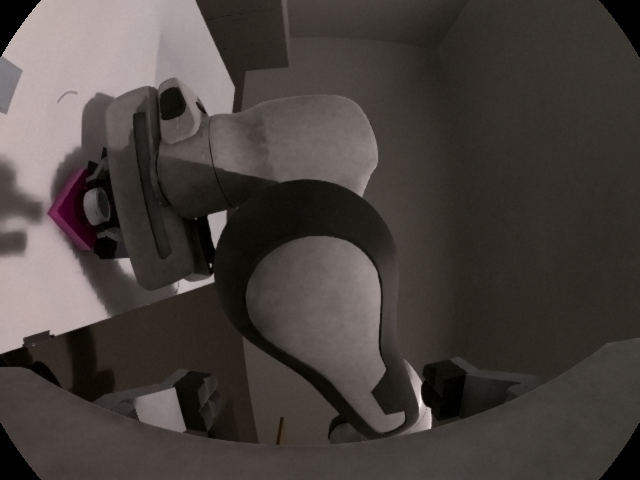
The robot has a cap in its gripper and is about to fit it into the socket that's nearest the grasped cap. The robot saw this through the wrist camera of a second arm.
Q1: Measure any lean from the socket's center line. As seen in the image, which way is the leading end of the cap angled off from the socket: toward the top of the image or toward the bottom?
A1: bottom

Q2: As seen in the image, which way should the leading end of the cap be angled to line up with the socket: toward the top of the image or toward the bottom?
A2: top

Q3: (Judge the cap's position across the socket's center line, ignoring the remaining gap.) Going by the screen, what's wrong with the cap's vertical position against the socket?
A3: It's low

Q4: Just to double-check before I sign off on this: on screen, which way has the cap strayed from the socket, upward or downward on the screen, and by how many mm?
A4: Downward, 3.9 mm

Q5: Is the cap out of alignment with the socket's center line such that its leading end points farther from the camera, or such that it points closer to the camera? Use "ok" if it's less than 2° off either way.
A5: closer

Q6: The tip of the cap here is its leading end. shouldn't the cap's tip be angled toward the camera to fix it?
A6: no

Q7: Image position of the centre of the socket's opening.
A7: (87, 206)

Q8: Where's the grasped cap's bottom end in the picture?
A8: (90, 209)

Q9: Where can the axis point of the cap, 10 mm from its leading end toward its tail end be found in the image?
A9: (97, 206)

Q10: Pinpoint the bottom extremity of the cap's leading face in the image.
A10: (94, 225)

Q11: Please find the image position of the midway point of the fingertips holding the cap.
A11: (93, 208)

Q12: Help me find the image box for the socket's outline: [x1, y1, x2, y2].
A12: [73, 187, 99, 225]

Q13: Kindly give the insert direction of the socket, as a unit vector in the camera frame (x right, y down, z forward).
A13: [-1.00, 0.03, -0.03]

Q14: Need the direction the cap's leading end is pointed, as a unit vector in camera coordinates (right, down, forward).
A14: [-0.87, 0.27, -0.41]

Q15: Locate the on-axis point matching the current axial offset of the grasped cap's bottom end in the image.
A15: (90, 205)

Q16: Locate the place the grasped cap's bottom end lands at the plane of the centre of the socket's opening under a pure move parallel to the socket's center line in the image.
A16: (86, 209)
